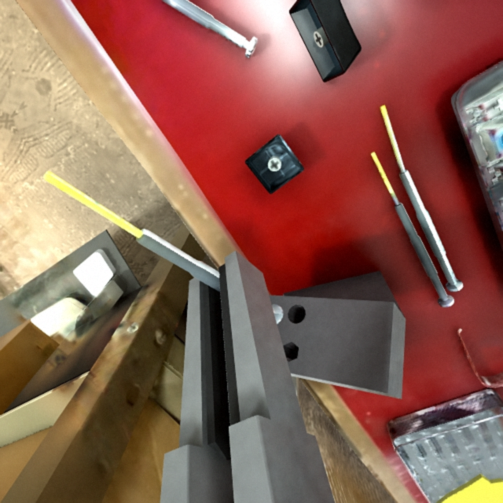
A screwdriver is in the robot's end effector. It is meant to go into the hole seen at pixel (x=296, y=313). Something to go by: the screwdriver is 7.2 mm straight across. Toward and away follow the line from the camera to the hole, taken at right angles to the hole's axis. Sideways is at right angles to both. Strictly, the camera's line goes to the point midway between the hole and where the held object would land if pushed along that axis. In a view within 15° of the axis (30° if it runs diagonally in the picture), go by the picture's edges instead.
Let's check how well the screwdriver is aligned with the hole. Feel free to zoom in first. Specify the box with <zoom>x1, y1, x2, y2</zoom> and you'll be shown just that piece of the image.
<zoom>240, 280, 340, 380</zoom>
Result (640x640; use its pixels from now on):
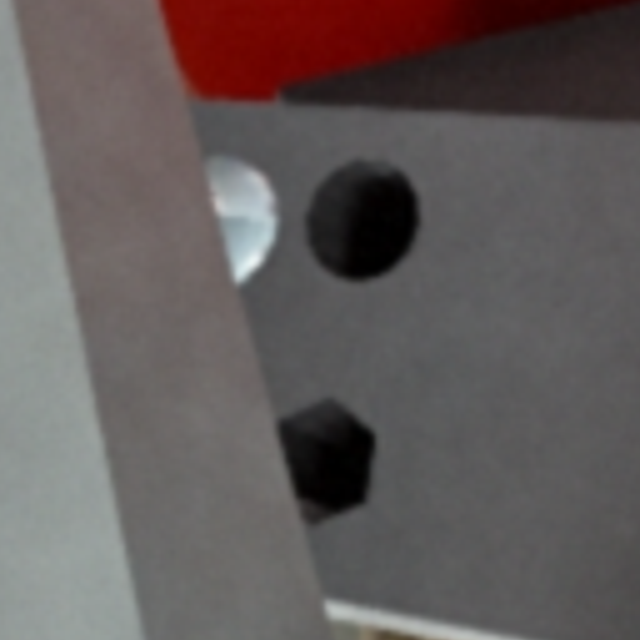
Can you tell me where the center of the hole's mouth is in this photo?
(361, 219)
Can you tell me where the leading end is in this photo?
(225, 228)
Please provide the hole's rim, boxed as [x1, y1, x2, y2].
[306, 159, 418, 280]
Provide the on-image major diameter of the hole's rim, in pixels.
126
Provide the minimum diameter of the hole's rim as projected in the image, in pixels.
108
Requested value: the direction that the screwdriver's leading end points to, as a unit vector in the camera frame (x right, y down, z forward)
[0.58, 0.45, 0.67]
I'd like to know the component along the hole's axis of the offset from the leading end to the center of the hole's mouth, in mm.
19
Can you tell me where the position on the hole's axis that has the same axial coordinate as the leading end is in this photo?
(215, 126)
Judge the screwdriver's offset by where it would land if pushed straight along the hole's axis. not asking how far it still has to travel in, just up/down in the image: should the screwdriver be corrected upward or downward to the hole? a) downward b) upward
b
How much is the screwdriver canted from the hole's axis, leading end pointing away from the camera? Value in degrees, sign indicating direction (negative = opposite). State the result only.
-6
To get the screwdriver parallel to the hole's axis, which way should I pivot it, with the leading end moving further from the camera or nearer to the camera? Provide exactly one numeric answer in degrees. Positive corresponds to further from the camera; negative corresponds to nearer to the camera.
6
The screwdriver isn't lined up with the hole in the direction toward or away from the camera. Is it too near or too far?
Too near
